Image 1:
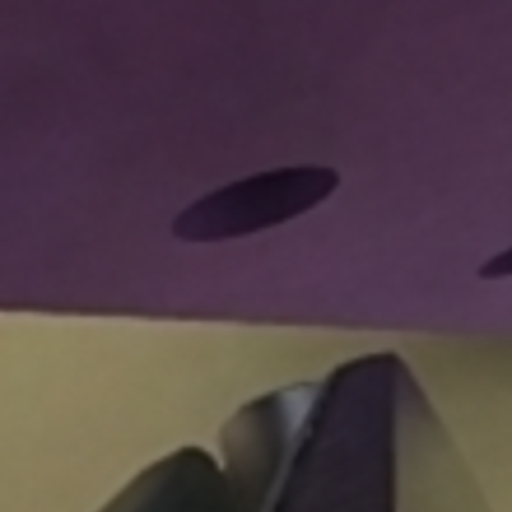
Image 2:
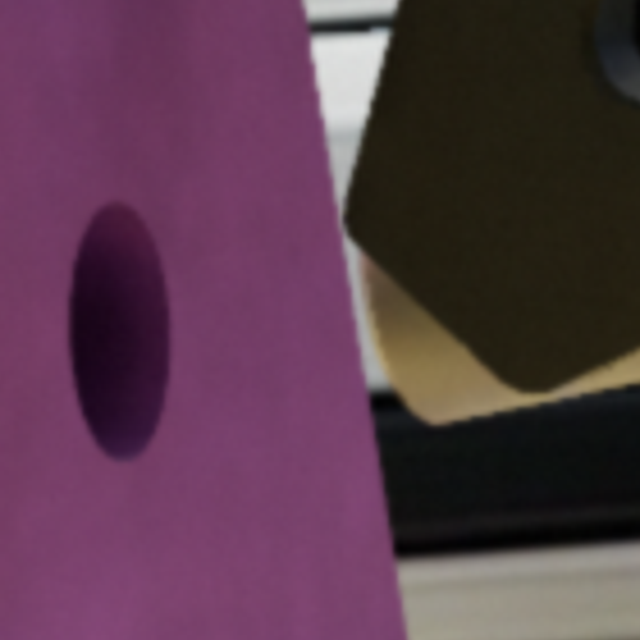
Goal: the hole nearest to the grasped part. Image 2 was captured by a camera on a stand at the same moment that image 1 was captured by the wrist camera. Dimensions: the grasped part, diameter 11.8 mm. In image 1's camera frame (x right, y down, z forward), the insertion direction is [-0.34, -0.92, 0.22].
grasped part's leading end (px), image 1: [293, 411]
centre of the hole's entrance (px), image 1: [255, 204]
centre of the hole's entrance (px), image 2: [121, 332]
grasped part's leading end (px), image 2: [402, 308]
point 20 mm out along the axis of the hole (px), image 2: [496, 319]
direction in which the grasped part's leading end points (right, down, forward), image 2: [-0.88, 0.18, 0.44]
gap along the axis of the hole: 16 mm
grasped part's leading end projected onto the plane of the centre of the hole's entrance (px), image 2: [103, 318]
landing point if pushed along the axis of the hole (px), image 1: [226, 213]
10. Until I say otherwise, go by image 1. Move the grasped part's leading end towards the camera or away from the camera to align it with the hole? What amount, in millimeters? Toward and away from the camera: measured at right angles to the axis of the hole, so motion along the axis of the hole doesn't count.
0 mm
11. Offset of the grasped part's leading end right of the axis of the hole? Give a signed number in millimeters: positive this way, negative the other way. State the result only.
-2
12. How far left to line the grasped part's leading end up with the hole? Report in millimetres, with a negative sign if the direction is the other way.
-2
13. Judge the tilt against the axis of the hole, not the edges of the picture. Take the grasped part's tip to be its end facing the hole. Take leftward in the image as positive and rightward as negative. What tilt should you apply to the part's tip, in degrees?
2°
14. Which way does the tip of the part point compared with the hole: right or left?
Right
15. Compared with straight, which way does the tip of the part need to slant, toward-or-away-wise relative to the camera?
Toward the camera
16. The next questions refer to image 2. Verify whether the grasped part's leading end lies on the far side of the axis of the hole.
no
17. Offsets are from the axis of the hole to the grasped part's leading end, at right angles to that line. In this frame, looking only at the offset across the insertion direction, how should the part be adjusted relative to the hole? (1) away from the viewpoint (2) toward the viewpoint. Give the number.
1
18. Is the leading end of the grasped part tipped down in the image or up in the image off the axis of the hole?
down
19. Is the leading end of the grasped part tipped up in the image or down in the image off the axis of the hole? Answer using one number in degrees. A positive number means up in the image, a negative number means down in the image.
-10
